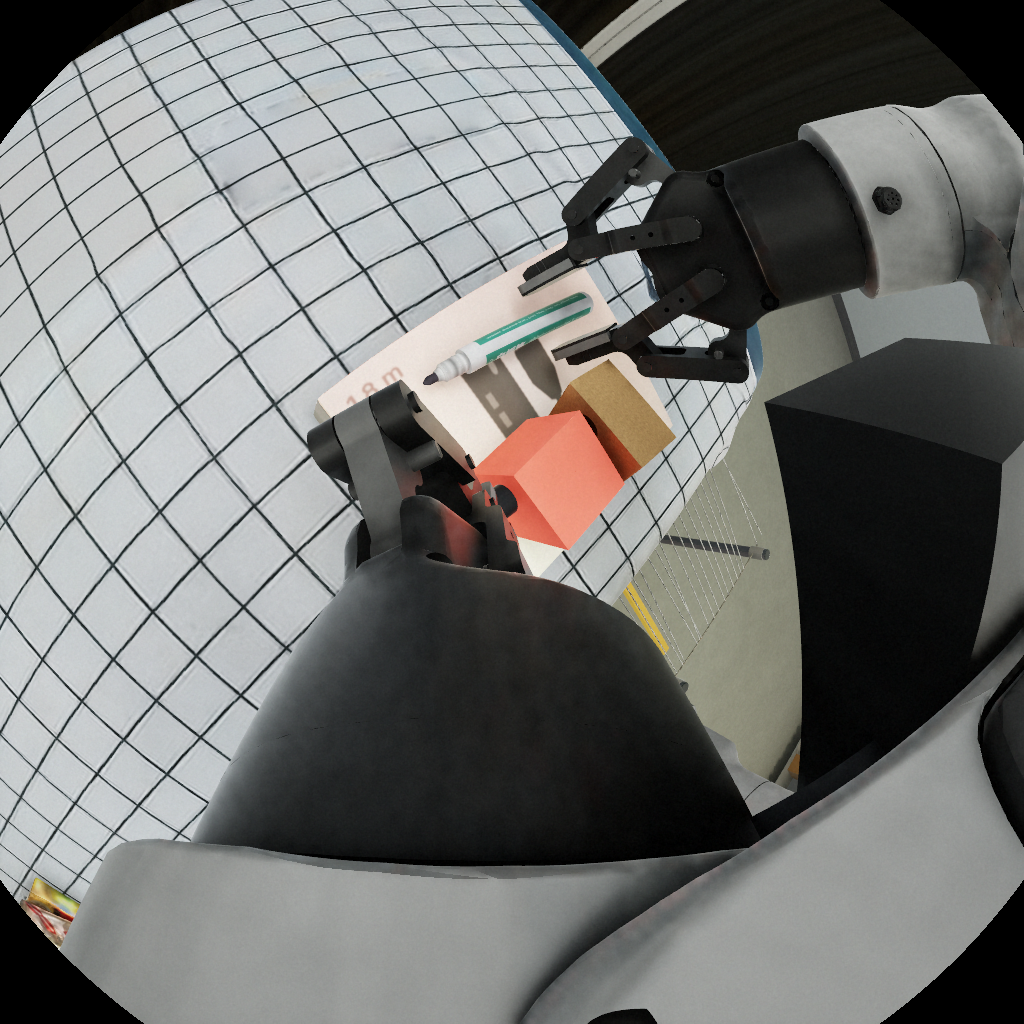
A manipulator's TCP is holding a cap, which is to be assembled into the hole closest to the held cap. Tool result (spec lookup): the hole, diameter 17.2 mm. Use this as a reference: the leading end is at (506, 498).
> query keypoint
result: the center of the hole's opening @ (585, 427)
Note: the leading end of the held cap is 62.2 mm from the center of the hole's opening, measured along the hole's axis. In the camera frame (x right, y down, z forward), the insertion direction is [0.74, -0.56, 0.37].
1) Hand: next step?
Tilt the cap's rear end 9 deg away from the camera, pivoting on its leading end. Move the cap 5.3 mm up in the image and 1.6 mm away from the camera. Then push it straight in.
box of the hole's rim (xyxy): [573, 413, 597, 441]
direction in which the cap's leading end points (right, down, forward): [0.69, -0.52, 0.51]
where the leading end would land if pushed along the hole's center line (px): (592, 434)
